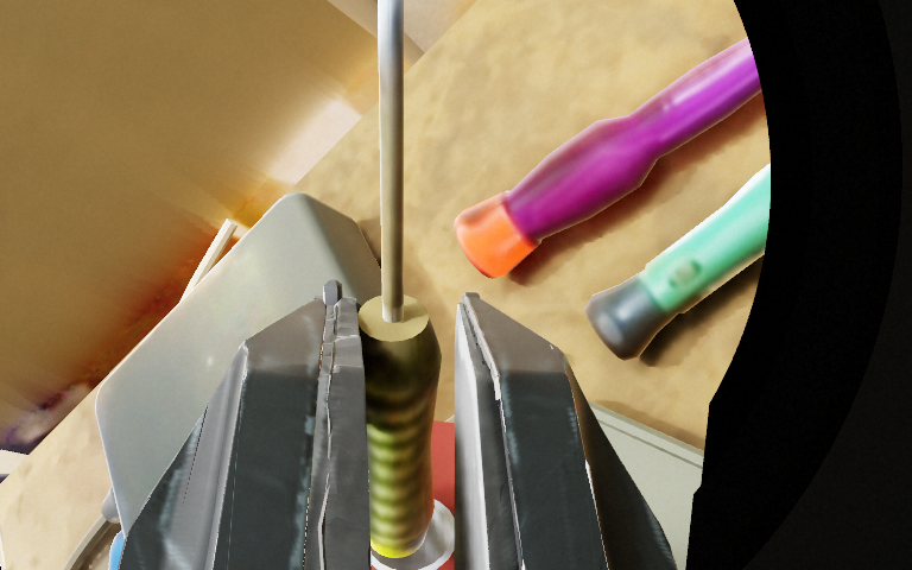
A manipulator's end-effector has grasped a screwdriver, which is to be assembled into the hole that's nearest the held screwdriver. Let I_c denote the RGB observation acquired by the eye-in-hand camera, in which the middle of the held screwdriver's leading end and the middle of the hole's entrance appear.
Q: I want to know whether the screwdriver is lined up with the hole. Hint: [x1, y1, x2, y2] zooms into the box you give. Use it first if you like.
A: [300, 330, 540, 570]
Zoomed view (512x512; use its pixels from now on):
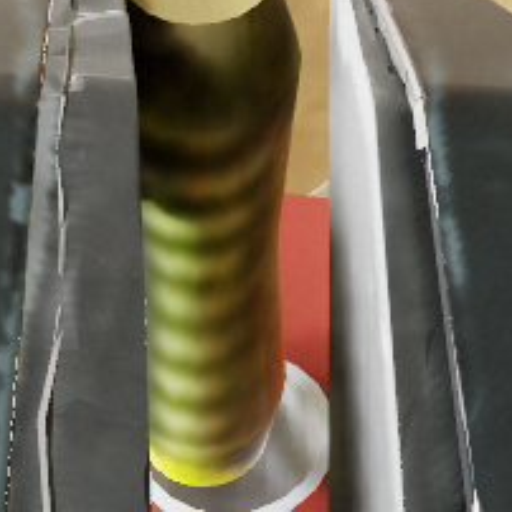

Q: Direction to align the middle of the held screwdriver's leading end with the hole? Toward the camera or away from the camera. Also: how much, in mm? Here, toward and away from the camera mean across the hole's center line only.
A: 0 mm

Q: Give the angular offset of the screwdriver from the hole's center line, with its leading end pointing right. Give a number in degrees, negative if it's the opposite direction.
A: -2
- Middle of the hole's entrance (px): [230, 434]
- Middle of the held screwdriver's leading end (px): [204, 433]
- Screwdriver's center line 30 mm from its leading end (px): [199, 109]
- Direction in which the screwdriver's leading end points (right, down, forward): [-0.03, 0.76, 0.65]

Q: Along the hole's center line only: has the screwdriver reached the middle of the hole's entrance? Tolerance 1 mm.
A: Yes
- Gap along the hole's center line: 0 mm
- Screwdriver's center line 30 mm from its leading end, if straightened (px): [183, 109]
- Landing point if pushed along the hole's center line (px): [205, 437]
